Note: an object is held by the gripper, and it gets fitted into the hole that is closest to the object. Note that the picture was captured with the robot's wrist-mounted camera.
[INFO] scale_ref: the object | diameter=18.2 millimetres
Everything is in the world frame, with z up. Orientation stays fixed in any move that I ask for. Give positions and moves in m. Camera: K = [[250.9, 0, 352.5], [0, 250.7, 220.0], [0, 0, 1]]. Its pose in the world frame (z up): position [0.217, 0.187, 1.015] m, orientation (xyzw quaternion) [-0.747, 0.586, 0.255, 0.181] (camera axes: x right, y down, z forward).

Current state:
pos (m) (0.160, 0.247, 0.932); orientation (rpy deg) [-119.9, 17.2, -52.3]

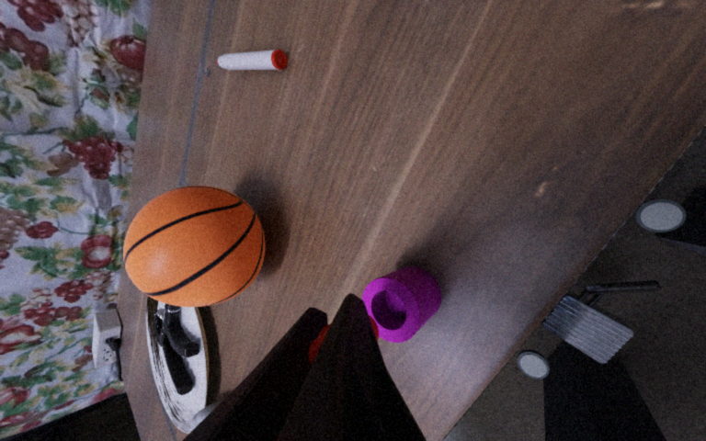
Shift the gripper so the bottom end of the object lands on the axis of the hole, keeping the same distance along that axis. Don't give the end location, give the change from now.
(0.003, 0.000, 0.000)
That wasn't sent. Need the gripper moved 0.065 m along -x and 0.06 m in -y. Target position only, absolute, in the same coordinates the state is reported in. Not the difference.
(0.095, 0.187, 0.932)
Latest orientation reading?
[-119.9, 17.2, -52.3]
